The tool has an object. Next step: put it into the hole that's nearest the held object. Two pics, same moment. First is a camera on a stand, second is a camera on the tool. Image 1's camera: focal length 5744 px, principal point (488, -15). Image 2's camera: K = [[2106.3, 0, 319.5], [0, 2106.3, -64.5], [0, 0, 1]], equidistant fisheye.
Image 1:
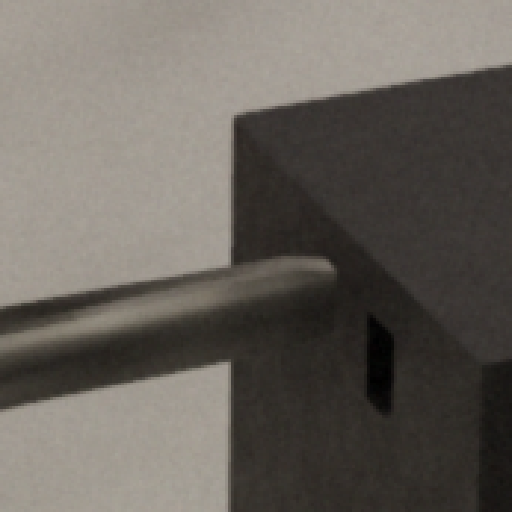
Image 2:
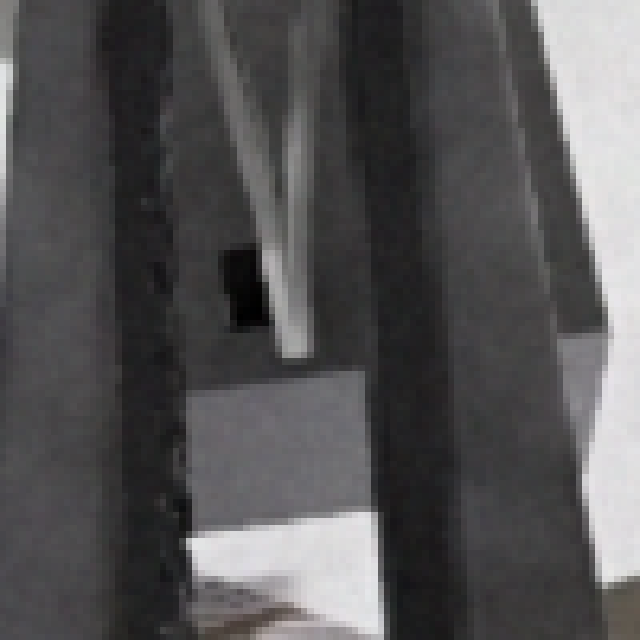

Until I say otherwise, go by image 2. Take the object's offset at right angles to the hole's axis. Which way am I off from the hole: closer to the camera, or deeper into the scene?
Closer to the camera.
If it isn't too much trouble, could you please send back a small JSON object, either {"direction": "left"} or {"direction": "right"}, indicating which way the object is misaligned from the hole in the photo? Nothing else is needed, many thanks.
{"direction": "right"}
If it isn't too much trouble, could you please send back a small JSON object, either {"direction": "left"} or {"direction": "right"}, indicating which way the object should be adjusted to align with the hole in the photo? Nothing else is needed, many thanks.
{"direction": "left"}
